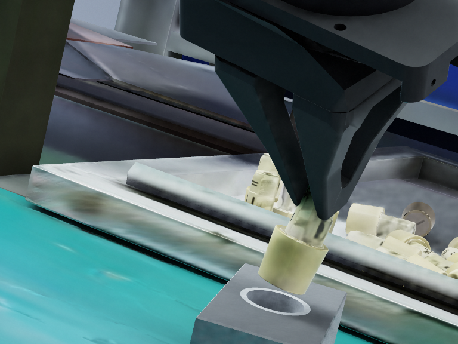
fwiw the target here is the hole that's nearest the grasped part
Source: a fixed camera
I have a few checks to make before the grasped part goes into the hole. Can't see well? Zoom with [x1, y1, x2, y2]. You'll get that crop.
[140, 144, 340, 344]
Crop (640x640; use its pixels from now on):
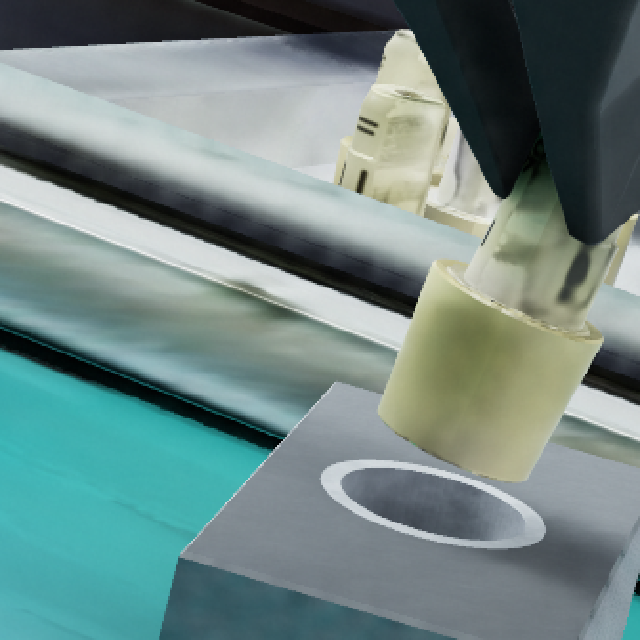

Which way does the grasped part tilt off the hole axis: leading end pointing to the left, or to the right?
left

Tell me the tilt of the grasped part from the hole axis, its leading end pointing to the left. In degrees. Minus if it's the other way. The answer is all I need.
10.6

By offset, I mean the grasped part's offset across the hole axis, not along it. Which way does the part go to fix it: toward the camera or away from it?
Away from the camera, 3 mm.

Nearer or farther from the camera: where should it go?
farther

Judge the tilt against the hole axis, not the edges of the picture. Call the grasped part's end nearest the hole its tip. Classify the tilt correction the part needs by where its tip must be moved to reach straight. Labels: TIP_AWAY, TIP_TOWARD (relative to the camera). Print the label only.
TIP_AWAY

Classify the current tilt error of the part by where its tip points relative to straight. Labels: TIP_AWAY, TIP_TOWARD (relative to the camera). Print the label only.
TIP_TOWARD
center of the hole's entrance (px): (433, 503)
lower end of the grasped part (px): (451, 446)
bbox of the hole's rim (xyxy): [340, 467, 525, 540]
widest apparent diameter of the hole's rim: 191 px
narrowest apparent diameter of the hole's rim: 58 px
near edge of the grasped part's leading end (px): (448, 464)
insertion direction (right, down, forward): [-0.22, 0.95, 0.21]
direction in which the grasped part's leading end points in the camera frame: [-0.40, 0.90, 0.14]
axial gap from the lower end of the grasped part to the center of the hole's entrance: 8 mm
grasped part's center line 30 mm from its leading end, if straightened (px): (510, 207)
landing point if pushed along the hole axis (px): (435, 512)
